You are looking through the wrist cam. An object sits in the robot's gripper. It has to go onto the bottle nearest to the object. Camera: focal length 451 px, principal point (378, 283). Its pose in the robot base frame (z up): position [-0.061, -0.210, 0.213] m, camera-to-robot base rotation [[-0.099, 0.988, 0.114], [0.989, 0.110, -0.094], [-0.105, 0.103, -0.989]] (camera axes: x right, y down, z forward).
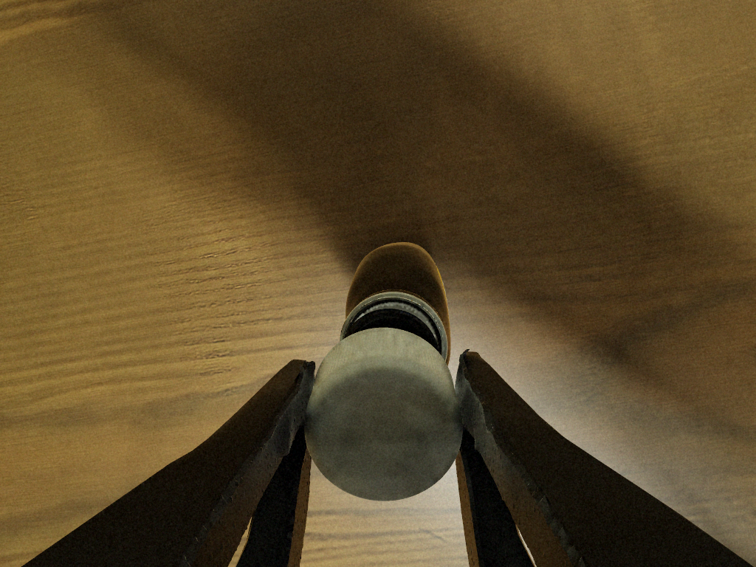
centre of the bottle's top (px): (389, 358)
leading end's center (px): (383, 394)
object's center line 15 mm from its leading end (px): (383, 431)
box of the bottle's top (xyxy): [339, 309, 439, 406]
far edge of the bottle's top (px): (376, 404)
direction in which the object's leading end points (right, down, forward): [0.01, -0.21, 0.98]
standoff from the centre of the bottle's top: 14.6 mm

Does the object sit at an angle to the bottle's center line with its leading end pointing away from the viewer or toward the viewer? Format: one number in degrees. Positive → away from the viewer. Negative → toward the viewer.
-5

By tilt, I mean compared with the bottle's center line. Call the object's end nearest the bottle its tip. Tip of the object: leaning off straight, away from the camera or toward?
Toward

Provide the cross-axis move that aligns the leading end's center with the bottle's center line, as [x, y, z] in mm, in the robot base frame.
[-3.7, -0.4, 0.0]

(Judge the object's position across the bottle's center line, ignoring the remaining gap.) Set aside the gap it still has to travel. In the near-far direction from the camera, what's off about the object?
It's too far from the camera.

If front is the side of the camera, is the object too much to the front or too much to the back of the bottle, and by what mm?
Too much to the back, 3.6 mm.

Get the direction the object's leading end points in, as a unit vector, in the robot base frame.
[-0.10, -0.10, -0.99]

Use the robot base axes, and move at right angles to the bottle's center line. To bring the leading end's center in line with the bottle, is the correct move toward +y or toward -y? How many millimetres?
-y, 0.4 mm

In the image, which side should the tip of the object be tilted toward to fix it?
Right

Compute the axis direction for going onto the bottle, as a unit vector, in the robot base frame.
[0.00, 0.00, -1.00]
